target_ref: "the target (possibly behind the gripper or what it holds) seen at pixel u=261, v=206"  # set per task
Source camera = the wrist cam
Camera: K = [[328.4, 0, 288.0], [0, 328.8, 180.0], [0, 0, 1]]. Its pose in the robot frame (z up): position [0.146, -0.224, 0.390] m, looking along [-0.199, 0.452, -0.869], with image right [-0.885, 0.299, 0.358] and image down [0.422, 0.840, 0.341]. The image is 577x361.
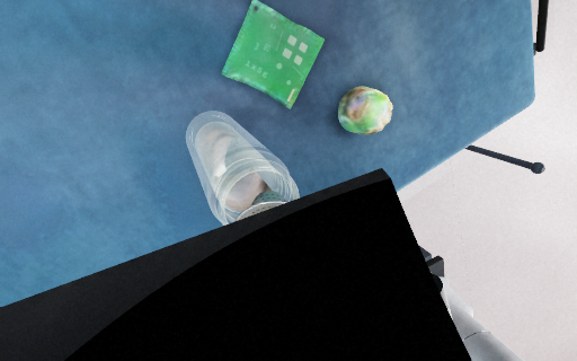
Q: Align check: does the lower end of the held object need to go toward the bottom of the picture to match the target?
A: Yes

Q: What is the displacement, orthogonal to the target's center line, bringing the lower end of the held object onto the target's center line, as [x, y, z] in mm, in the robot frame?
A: [4.6, 2.9, 0.0]

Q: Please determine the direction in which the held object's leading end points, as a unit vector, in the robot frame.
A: [-0.30, -0.15, -0.94]

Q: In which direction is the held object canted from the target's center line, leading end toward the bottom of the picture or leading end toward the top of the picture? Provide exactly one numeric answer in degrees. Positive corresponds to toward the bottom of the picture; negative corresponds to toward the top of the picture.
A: -14

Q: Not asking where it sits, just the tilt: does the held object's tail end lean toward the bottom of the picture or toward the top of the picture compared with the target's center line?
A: Down

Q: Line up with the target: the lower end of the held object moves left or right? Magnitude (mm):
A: 3.5 mm left

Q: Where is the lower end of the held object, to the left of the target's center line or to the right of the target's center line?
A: Right

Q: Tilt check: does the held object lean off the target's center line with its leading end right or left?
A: Right

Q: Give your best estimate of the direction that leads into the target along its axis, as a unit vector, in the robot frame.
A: [0.00, 0.00, -1.00]

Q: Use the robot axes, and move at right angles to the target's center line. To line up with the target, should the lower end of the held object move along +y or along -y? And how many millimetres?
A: 2.9 mm +y

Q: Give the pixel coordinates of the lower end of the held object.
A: (269, 203)

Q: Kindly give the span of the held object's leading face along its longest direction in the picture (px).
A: 33

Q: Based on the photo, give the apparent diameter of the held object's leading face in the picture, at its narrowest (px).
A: 25

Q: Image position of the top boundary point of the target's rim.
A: (260, 171)

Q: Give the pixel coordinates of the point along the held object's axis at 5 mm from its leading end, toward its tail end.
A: (269, 208)

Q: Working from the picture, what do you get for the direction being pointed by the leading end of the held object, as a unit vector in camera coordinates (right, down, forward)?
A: [-0.12, -0.58, 0.81]

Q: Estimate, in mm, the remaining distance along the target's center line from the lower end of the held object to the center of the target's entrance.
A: 6.1 mm

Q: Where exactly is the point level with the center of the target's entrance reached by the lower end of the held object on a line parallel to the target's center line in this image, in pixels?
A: (266, 199)
